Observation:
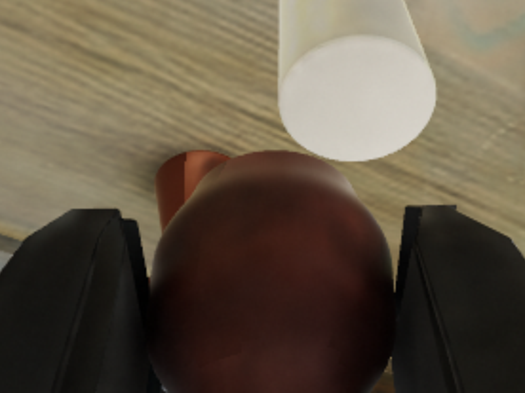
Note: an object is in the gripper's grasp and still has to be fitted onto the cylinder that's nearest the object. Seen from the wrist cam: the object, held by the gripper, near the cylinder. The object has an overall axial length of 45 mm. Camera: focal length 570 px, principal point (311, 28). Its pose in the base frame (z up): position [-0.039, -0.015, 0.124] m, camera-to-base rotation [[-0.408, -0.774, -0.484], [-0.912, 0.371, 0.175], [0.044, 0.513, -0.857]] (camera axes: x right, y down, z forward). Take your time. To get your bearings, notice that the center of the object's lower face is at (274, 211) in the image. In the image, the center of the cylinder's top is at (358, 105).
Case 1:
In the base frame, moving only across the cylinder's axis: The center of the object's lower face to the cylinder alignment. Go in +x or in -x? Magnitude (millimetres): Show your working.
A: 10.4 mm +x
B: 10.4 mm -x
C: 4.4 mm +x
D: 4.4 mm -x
Move right ≈ 15.4 mm, along [-0.35, -0.94, 0.00]
Move away from the camera ≈ -1.1 mm, along [-0.94, 0.35, 0.00]
x: 15.4 × -0.35 + -1.1 × -0.94 = -4.4 mm
Answer: D

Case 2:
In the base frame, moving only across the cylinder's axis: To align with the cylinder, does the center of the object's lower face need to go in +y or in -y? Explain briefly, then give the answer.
Move right ≈ 15.4 mm, along [-0.35, -0.94, 0.00]
Move away from the camera ≈ -1.1 mm, along [-0.94, 0.35, 0.00]
y: 15.4 × -0.94 + -1.1 × 0.35 = -14.9 mm
Answer: -y

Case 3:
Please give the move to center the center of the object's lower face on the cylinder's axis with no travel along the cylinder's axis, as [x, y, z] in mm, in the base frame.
[-4.3, -14.8, 0.0]

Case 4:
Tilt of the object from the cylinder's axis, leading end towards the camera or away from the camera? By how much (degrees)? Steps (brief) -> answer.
If it were straight, the object would be seen about 49° from end-on
It's seen about 49° from end-on
Its back end leans 49 - 49 = 0°
Answer: 0°

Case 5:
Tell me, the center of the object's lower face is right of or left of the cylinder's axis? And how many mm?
left, 15.4 mm

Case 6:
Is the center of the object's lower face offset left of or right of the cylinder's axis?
left

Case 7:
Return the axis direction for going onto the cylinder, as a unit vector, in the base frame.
[0.00, 0.00, -1.00]

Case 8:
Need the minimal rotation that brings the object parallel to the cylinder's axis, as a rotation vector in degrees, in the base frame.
[0, 1, 0]
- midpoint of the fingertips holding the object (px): (273, 259)
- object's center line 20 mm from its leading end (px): (272, 341)
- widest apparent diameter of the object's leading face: 172 px
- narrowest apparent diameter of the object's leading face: 117 px
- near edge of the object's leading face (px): (264, 148)
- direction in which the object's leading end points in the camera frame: [-0.04, -0.52, 0.85]
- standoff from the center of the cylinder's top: 22.3 mm
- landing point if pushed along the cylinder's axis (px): (275, 116)
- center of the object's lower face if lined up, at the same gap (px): (374, 198)
